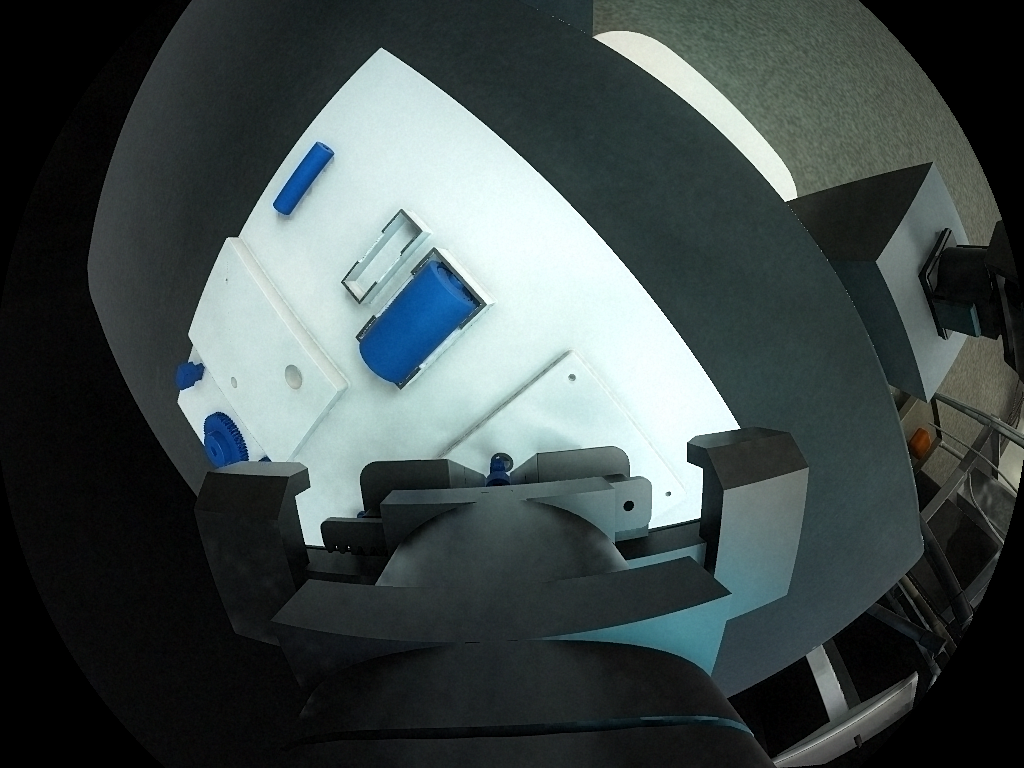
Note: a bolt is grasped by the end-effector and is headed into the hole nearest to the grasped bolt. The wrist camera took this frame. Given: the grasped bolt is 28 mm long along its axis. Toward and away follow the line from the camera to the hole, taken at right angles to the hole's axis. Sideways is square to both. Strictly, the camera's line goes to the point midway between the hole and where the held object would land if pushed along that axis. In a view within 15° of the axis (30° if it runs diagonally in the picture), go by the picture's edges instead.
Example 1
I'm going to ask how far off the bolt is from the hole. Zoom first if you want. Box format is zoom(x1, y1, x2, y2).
zoom(440, 420, 540, 520)
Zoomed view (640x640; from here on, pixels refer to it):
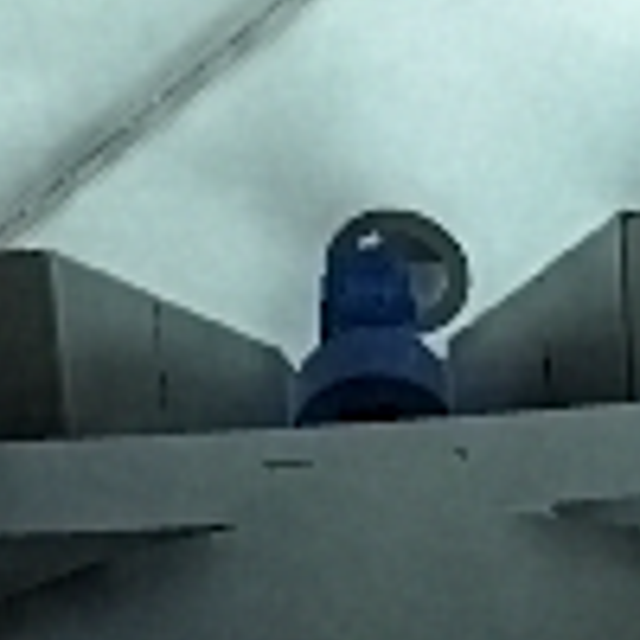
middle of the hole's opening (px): (397, 274)
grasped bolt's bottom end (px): (368, 287)
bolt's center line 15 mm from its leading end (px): (371, 367)
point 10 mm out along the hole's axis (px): (373, 331)
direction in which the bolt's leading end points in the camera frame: [-0.05, -0.21, 0.98]
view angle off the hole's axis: 32°
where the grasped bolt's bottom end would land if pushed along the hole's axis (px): (385, 247)
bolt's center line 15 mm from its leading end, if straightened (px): (329, 379)
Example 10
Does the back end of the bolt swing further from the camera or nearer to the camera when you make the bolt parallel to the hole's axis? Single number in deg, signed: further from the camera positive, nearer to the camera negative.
9
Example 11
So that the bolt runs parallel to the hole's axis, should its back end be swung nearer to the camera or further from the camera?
further
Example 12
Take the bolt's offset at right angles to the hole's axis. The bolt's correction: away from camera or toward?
Away from the camera.
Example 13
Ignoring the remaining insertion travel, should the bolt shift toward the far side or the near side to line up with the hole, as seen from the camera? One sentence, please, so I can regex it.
It should shift toward the far side.
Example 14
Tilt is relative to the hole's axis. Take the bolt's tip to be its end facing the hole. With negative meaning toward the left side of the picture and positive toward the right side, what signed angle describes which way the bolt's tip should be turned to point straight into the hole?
+10°
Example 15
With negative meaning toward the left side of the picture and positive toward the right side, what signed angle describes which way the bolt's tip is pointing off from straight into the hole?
-10°
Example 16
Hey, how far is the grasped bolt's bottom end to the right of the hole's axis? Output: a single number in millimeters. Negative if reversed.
-1.8
